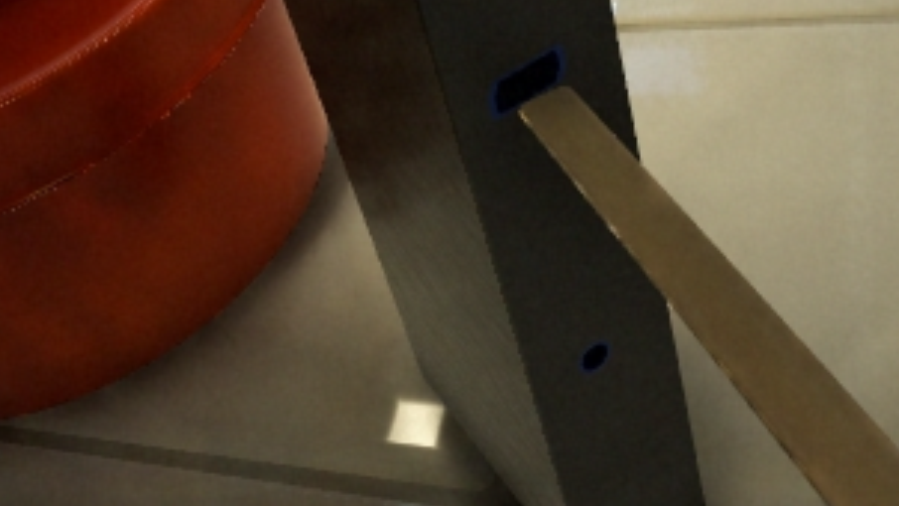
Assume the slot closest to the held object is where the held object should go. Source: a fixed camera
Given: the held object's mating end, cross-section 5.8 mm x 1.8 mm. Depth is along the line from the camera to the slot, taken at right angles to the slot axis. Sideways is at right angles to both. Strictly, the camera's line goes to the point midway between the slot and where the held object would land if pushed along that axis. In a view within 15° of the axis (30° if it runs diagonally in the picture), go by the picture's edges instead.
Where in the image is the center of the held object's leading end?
(543, 99)
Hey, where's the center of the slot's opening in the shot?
(527, 82)
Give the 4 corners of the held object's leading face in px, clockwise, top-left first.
(516, 105), (568, 82), (571, 93), (519, 116)
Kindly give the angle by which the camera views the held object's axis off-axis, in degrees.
40°
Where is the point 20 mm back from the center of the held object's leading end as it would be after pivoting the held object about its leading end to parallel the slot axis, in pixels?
(697, 213)
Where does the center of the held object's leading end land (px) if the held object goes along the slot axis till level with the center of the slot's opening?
(524, 85)
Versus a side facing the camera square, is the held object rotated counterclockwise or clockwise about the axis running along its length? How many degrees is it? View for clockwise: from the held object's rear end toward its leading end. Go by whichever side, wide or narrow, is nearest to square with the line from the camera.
Clockwise, 16°
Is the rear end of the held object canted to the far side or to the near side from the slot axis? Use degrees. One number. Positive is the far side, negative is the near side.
-8
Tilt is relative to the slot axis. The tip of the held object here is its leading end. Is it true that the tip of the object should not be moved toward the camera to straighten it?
No
